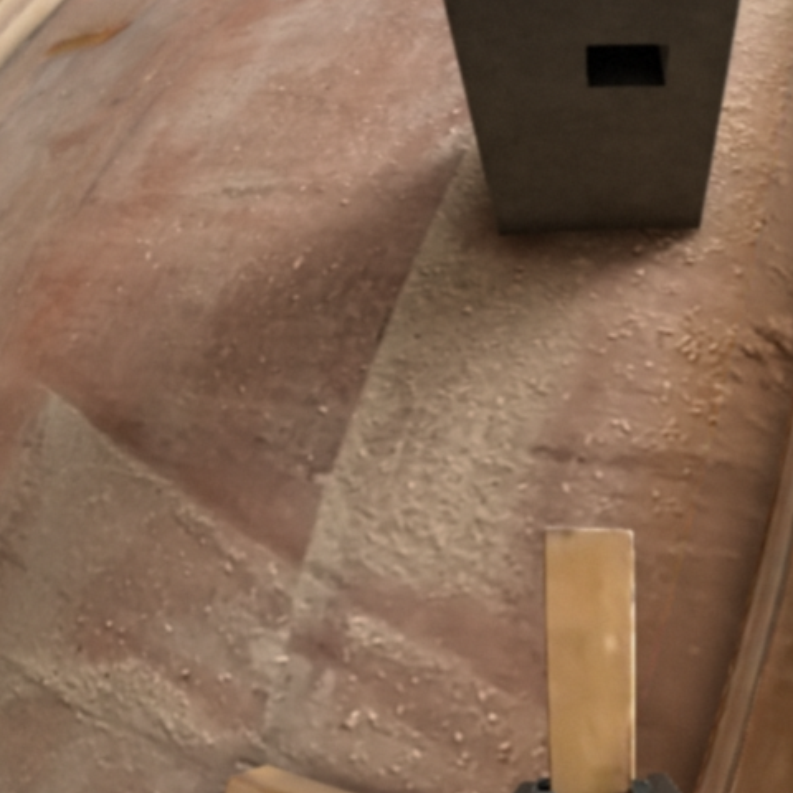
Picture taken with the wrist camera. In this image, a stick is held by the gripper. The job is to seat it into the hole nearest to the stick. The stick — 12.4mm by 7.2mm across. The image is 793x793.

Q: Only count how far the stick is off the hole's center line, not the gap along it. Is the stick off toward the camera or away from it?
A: toward
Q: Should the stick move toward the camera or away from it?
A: away
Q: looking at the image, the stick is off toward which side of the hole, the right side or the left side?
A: the left side
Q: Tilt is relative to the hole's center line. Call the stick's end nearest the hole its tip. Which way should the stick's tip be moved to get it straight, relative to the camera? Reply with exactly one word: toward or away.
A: away
